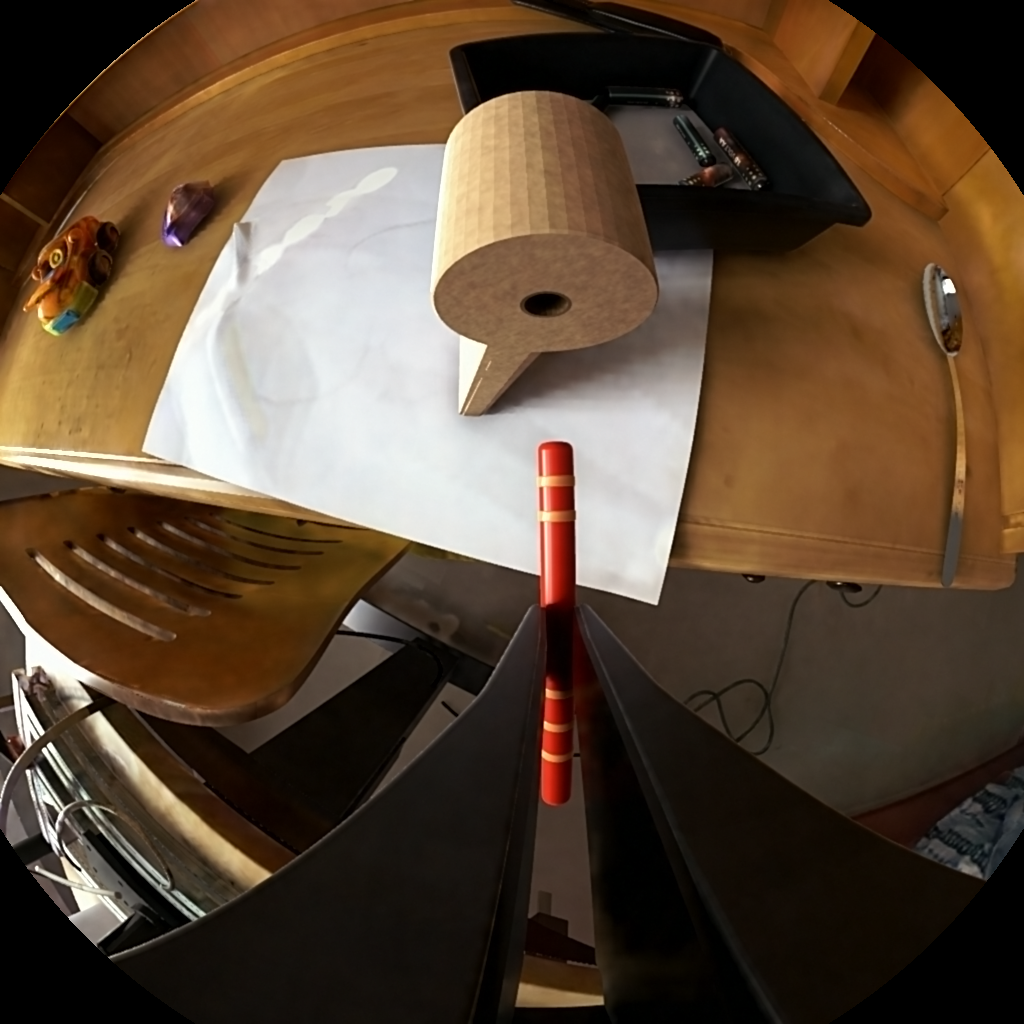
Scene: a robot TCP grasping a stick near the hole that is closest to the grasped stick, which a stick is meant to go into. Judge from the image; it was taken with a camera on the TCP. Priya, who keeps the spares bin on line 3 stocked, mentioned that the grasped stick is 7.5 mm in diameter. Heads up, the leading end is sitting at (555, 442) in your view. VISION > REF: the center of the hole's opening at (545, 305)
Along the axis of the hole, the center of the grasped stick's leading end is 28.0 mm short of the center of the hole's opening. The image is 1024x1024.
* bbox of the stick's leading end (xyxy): [537, 440, 573, 444]
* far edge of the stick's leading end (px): (555, 444)
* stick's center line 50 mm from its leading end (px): (558, 679)
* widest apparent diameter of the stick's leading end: 36 px
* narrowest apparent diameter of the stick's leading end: 5 px
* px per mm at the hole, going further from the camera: 2.5
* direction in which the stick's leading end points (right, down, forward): [-0.03, -1.00, -0.04]
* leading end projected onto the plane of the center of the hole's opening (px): (549, 320)
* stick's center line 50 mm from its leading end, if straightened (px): (558, 688)
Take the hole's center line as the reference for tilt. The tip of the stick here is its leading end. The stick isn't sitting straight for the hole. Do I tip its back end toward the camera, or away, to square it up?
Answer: Toward
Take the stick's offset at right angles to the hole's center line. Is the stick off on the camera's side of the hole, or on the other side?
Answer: the other side
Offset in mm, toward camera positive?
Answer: -6.5 mm
